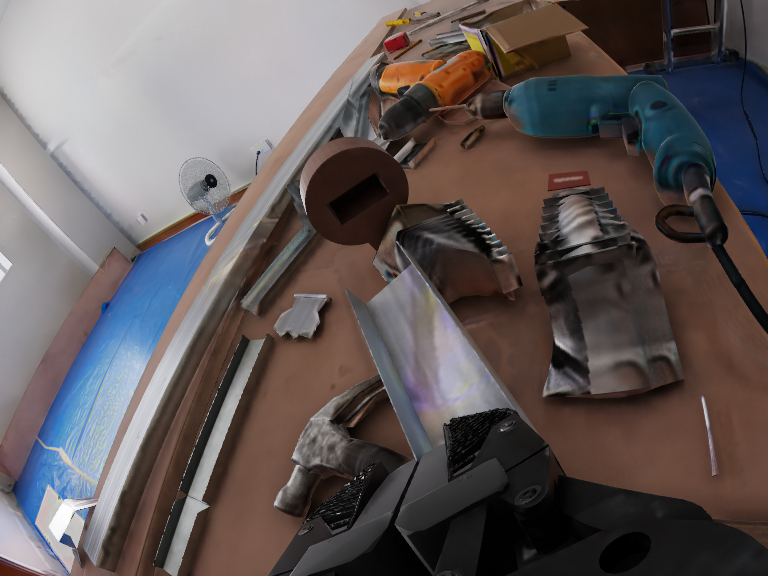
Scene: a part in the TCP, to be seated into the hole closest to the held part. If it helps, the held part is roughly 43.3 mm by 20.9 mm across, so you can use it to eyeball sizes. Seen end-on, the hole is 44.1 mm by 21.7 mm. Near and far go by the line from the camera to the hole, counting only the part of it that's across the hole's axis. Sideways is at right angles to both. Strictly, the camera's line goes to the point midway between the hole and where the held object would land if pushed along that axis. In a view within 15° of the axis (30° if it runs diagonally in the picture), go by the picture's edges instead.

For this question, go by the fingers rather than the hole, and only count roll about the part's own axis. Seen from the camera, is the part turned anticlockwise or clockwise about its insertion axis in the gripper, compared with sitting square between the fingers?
Anticlockwise

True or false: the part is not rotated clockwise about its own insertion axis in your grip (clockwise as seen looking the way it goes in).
True

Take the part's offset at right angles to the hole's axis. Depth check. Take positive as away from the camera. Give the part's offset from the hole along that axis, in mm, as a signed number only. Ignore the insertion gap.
+17.8

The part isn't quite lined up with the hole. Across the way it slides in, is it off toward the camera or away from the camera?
away

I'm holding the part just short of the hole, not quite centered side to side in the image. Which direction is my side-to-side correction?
Rightward.

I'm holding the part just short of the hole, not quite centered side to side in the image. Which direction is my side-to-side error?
Leftward.

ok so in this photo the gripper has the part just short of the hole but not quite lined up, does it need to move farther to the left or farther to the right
farther to the right

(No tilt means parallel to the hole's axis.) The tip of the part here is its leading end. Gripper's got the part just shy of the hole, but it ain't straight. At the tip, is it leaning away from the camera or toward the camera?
Away

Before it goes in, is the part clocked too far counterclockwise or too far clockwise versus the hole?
counterclockwise

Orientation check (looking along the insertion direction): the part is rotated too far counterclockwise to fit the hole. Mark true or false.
True
